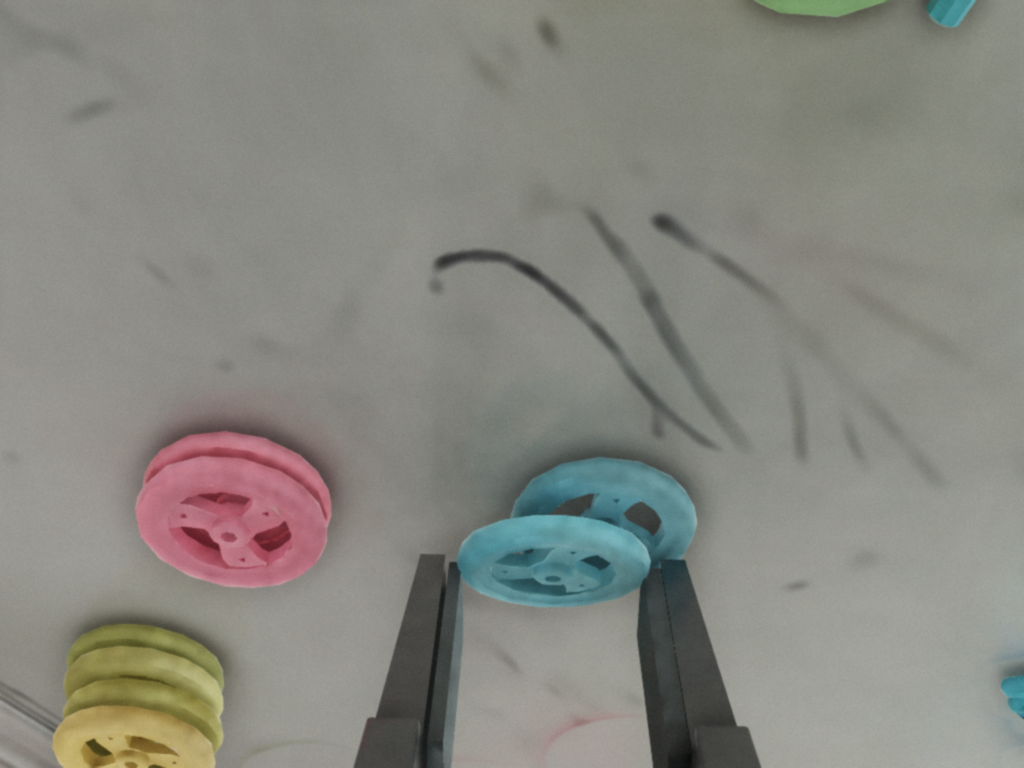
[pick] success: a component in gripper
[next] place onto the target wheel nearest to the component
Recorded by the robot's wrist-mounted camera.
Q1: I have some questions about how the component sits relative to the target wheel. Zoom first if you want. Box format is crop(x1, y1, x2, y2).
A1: crop(360, 248, 880, 768)
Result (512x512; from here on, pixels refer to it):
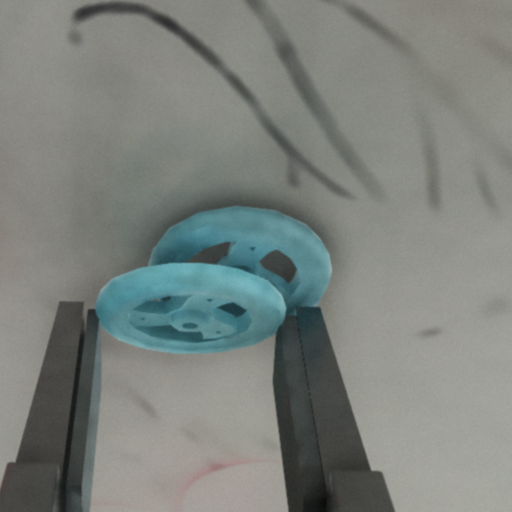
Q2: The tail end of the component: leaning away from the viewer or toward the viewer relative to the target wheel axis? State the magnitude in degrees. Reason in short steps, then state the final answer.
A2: If it were straight, the component would be seen about 53° from end-on
It's seen about 67° from end-on
Its tail end leans 67 - 53 = 14° away from the viewer, so its leading end points toward the viewer
Answer: 14° away
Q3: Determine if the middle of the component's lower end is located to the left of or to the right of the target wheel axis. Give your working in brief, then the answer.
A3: Leading end at (190, 296), target wheel at (239, 284)
Gap along the axis ≈ 4.5 mm
Pushed straight on, it lands at (190, 275)
Its miss has a component of 48.4 px to the left
Scale that way ≈ 6.04 px/mm
Offset = 48.4 / 6.04 = 8.0 mm
Answer: left
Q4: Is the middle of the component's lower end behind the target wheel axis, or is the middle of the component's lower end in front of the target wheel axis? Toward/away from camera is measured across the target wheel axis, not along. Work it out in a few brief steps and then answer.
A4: Leading end at (190, 296), target wheel at (239, 284)
Gap along the axis ≈ 4.5 mm
Pushed straight on, it lands at (190, 275)
Its miss has a component of 9.3 px toward the viewer
Scale that way ≈ 3.76 px/mm
Offset = 9.3 / 3.76 = 2.5 mm
Answer: in front
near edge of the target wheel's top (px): (240, 224)
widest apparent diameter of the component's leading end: 185 px
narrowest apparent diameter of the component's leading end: 73 px
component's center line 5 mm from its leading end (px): (190, 325)
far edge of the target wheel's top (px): (238, 337)
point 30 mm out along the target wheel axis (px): (243, 446)
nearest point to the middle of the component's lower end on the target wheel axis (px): (239, 306)
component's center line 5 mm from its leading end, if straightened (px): (190, 322)
